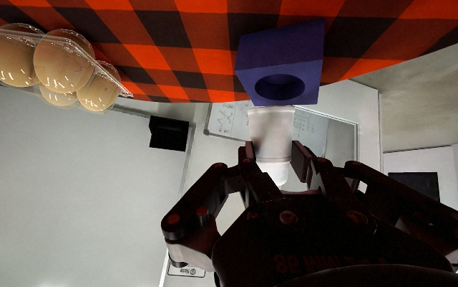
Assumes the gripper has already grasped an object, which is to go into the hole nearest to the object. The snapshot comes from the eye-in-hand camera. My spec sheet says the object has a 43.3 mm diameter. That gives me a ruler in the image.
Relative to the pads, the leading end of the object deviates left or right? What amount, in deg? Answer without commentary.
left, 1 degree
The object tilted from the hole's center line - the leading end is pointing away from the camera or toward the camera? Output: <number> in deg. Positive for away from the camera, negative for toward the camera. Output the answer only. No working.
-19
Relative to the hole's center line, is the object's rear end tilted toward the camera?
no
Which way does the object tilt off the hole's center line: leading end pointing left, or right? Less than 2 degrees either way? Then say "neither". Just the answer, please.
left
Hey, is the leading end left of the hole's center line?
yes
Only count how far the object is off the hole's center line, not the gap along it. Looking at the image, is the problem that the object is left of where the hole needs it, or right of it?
It's left of it.
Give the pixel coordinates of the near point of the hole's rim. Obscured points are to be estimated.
(280, 73)
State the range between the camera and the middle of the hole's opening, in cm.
17.8 cm
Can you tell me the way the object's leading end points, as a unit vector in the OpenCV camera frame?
[-0.03, -1.00, -0.08]
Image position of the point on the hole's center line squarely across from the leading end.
(276, 107)
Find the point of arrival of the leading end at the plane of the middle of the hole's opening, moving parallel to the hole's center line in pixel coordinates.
(272, 90)
